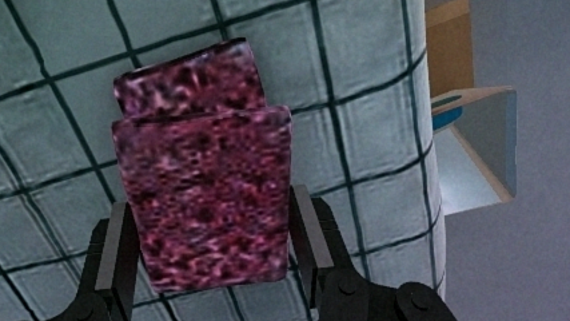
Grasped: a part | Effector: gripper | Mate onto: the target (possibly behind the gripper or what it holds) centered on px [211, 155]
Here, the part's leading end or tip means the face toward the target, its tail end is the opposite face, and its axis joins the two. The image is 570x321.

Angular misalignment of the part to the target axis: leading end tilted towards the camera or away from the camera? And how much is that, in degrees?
7.5° towards
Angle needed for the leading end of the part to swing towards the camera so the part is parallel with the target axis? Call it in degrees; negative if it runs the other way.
-7.5
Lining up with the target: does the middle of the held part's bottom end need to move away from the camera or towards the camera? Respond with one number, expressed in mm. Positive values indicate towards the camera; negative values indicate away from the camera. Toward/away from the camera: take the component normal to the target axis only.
6.3
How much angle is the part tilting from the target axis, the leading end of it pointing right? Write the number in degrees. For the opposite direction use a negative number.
-1.4
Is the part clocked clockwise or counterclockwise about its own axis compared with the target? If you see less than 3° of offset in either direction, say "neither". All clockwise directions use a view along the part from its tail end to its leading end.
Clockwise
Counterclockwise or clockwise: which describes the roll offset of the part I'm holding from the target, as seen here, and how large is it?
Clockwise, 12.4°.
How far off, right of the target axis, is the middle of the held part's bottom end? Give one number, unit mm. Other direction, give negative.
-0.7
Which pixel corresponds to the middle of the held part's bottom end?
(211, 206)
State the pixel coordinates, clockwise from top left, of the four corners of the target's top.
(106, 82), (248, 38), (299, 216), (182, 246)
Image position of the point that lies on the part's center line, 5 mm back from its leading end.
(212, 216)
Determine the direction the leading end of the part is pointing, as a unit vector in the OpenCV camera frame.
[-0.05, -0.52, 0.85]
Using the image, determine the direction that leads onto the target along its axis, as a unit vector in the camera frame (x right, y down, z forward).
[-0.02, -0.40, 0.92]
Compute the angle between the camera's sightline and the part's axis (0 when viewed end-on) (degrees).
47.6
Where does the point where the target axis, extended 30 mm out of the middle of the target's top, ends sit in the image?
(213, 197)
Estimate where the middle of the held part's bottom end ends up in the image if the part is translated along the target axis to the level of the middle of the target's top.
(210, 166)
